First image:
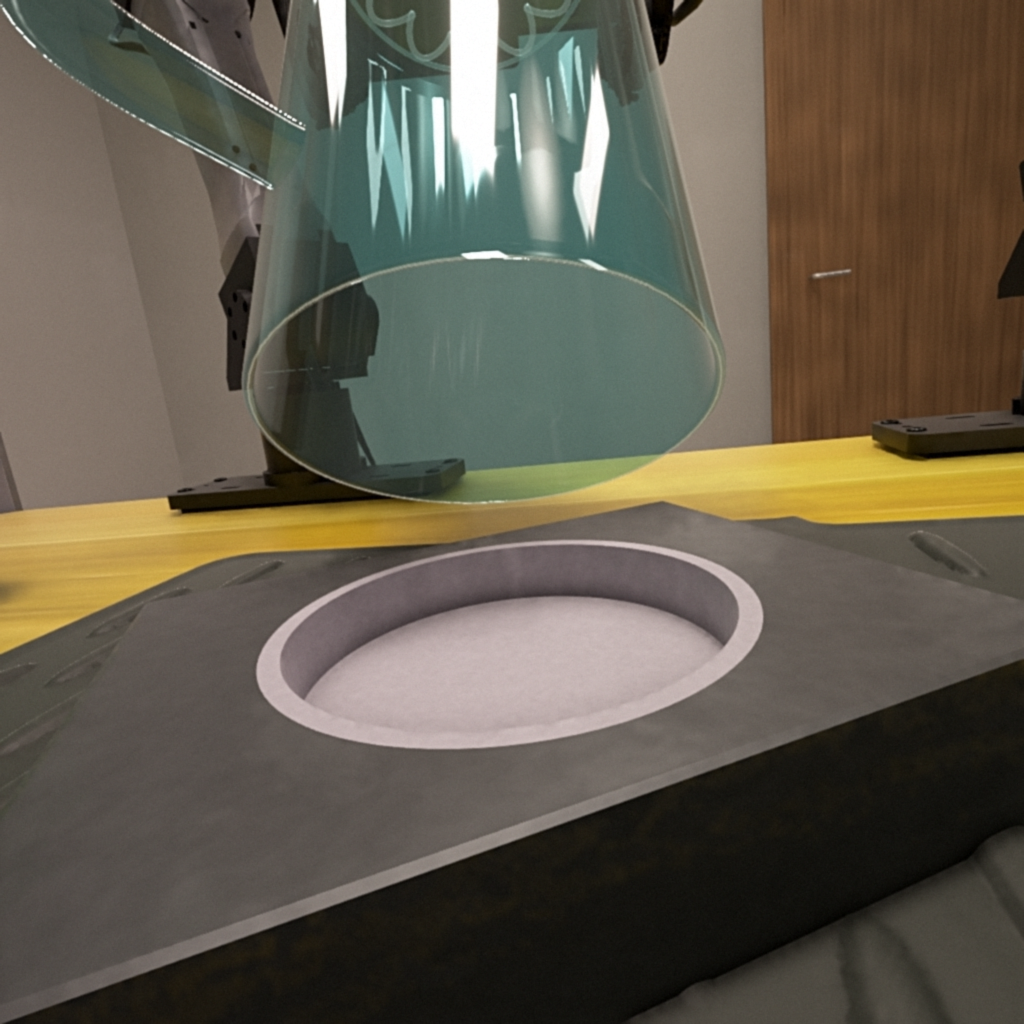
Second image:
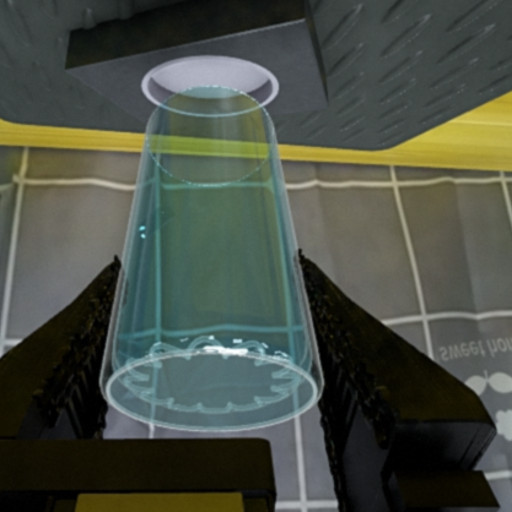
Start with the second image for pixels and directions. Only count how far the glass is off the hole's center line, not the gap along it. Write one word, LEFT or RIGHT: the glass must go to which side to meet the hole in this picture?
LEFT

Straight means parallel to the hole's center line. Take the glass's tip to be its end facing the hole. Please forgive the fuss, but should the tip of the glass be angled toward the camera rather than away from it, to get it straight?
Yes

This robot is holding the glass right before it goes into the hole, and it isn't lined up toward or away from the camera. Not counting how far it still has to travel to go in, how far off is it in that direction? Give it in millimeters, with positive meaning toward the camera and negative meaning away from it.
+1 mm

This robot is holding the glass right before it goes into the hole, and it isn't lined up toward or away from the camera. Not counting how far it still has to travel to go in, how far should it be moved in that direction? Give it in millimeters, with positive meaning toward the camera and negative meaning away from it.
-1 mm
